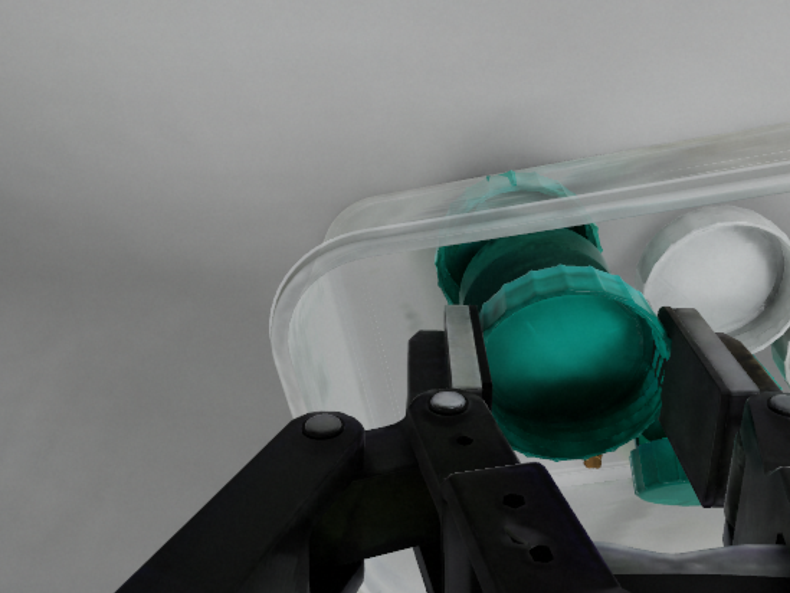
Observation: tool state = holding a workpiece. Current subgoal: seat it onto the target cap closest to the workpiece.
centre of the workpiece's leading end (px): x=561, y=347
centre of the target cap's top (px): x=541, y=317
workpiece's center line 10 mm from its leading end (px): x=568, y=375
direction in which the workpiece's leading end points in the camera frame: [0.01, -0.47, 0.88]
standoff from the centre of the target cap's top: 23.2 mm
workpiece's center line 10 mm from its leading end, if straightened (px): x=568, y=374
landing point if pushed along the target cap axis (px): x=547, y=294
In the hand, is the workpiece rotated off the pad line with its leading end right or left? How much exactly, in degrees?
0°
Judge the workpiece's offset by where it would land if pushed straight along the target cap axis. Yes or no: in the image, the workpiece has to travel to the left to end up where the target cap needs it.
Yes
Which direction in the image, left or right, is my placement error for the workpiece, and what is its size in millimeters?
Right, 2.7 mm
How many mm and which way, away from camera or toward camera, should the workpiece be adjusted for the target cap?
5.7 mm away from the camera.
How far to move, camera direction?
5.7 mm away from the camera.
